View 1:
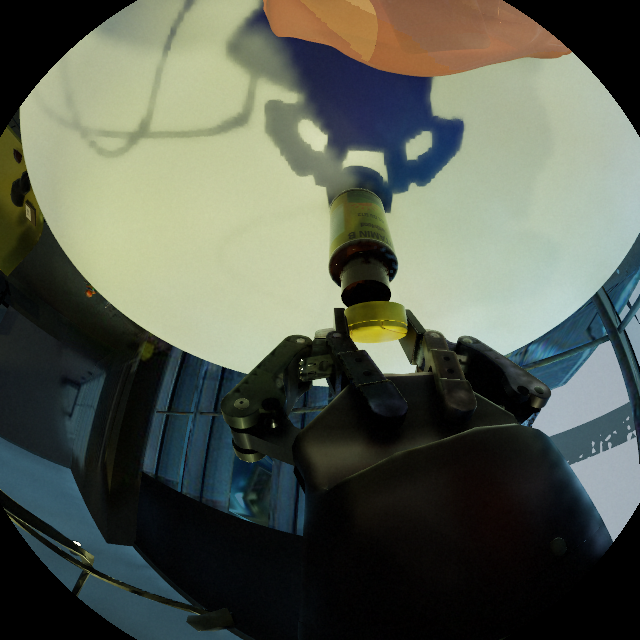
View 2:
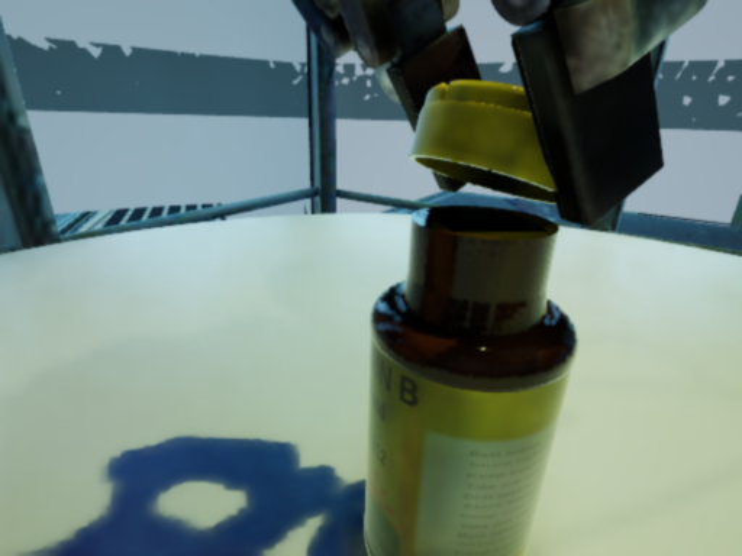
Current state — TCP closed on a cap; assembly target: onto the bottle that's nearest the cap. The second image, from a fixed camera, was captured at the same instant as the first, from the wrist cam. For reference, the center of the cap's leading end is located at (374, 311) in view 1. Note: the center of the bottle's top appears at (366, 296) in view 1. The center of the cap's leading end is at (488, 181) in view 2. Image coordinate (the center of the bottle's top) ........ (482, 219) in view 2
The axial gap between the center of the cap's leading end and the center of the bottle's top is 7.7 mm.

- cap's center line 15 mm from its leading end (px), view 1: (376, 334)
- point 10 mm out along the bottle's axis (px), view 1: (367, 309)
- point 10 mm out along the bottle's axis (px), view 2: (488, 174)
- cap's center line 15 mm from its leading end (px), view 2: (510, 116)
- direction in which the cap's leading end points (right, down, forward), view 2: [-0.29, 0.94, 0.19]
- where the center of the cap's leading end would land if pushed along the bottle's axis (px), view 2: (484, 213)
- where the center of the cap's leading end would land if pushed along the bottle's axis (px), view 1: (373, 302)
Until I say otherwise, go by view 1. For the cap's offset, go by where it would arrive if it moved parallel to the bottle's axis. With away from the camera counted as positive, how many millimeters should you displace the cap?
-6.2 mm
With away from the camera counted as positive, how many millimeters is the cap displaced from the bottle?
6.2 mm
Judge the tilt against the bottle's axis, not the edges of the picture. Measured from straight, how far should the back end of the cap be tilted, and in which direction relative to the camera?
18°, toward the camera
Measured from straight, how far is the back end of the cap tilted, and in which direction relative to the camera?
18°, away from the camera
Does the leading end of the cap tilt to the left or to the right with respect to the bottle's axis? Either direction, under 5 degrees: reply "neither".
neither
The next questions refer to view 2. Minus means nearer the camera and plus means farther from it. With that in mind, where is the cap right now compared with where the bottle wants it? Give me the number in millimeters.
+7.6 mm
